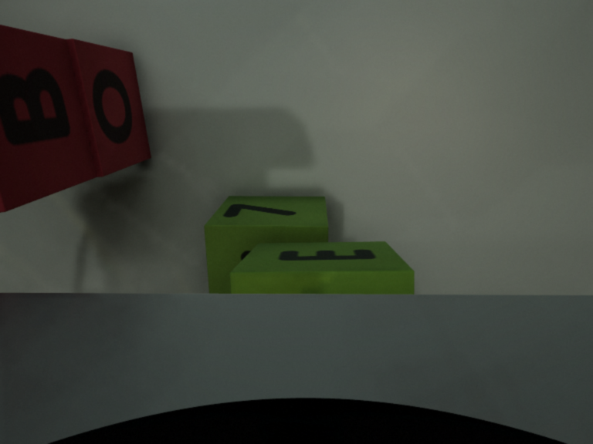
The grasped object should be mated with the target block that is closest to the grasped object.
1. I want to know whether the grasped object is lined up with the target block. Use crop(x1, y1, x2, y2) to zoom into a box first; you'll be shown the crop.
crop(100, 74, 470, 444)
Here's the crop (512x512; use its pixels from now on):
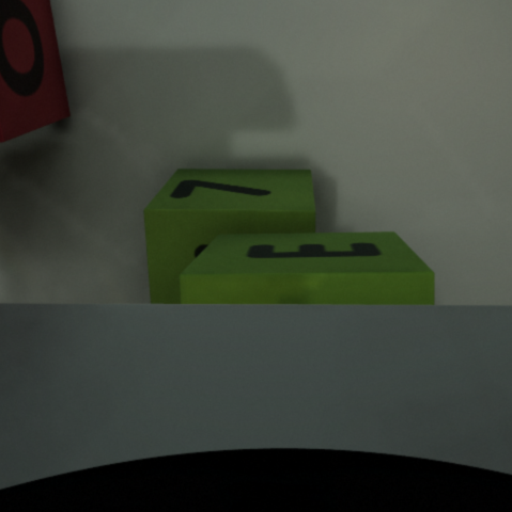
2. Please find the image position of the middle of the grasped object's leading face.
(307, 318)
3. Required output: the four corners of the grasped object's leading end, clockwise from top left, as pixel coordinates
(217, 234), (395, 231), (395, 402), (224, 401)
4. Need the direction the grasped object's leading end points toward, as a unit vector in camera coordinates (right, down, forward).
[0.06, -0.11, 0.99]
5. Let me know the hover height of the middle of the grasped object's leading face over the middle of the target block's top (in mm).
8.7 mm
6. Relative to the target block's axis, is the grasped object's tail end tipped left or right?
left
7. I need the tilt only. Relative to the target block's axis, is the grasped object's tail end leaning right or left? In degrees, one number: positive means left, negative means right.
2
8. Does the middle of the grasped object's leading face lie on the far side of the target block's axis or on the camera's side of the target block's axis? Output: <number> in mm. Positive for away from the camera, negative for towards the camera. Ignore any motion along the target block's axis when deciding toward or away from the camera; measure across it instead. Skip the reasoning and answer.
2.6
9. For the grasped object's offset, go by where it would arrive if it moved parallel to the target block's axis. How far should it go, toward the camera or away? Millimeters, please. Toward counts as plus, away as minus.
+2.6 mm
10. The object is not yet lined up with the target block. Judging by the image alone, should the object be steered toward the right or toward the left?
Toward the left
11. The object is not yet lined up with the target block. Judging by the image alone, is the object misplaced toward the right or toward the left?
Toward the right
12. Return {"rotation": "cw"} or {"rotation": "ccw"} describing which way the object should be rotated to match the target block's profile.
{"rotation": "cw"}
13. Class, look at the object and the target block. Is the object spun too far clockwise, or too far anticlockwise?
anticlockwise
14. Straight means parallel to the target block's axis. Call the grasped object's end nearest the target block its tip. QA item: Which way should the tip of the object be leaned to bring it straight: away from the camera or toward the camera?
The tip should be leaned 11° toward the camera.
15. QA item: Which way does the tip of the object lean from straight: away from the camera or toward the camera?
The tip leans 11° away from the camera.
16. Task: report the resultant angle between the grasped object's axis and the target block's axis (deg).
11 degrees
